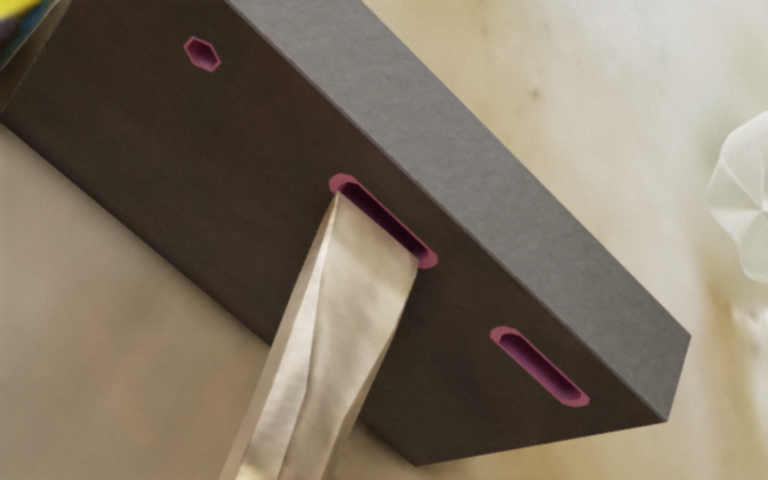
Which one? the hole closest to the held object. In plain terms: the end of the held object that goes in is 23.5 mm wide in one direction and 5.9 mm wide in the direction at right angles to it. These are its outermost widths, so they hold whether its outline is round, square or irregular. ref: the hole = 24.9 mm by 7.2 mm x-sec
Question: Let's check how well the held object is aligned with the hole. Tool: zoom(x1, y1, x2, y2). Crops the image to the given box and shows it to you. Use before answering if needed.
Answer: zoom(120, 10, 570, 460)
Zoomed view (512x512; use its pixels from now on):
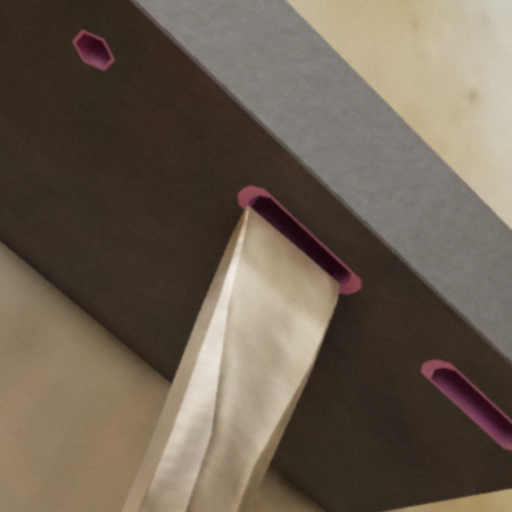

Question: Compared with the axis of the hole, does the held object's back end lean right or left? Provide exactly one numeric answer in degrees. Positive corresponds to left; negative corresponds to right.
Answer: -6

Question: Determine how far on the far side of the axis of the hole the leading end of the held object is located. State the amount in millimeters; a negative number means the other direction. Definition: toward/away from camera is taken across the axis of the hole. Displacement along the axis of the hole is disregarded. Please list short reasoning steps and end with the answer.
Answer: Leading end at (294, 246), hole at (299, 241)
Gap along the axis ≈ 3.8 mm
Pushed straight in, it lands at (302, 232)
Its miss has a component of 9.4 px towards the camera
Scale that way ≈ 3.19 px/mm
Offset = 9.4 / 3.19 = 2.9 mm
=> -2.9

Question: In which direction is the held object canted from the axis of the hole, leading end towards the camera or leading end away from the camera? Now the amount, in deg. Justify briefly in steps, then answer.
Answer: If it were straight, the held object would be seen about 54° from end-on
It's seen about 43° from end-on
Its back end leans 54 - 43 = 11° towards the camera, so its leading end points away from the camera
=> away, 11 deg

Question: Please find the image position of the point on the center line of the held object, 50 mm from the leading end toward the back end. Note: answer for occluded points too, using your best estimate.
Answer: (210, 455)

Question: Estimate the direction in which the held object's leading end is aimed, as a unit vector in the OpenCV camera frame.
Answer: [0.25, -0.64, 0.73]
